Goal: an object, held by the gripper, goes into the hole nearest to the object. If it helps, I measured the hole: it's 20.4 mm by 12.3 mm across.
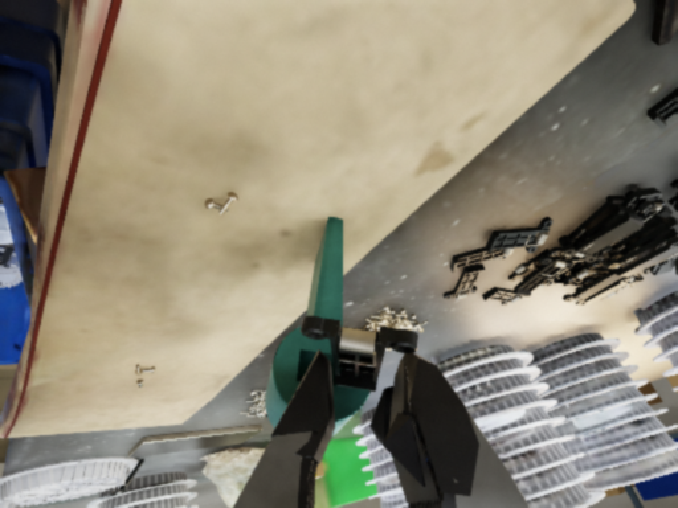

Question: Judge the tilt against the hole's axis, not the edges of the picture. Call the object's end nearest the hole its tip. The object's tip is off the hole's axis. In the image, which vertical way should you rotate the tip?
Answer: Down

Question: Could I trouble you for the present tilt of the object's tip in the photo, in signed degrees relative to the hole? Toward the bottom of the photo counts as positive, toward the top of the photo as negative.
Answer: -7°

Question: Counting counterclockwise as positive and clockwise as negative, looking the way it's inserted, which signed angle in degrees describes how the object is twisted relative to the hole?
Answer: -6°

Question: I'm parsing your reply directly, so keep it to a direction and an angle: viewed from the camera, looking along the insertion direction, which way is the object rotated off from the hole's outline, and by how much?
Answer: clockwise 6°

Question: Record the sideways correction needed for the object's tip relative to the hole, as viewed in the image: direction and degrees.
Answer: Left, 14°

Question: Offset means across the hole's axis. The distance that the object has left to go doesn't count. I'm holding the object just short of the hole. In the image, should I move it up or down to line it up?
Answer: up

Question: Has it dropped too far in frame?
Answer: Yes

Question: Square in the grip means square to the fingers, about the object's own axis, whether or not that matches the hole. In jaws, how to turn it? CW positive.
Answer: -8°

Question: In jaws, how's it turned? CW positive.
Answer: +8°

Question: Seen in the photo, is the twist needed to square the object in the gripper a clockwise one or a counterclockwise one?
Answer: It's a counterclockwise twist.

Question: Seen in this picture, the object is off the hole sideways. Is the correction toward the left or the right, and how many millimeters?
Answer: Toward the left, 10.3 mm

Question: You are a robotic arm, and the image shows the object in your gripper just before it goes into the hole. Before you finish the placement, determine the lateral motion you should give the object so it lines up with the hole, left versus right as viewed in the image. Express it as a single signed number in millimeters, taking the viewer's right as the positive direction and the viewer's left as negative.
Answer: -10.3 mm
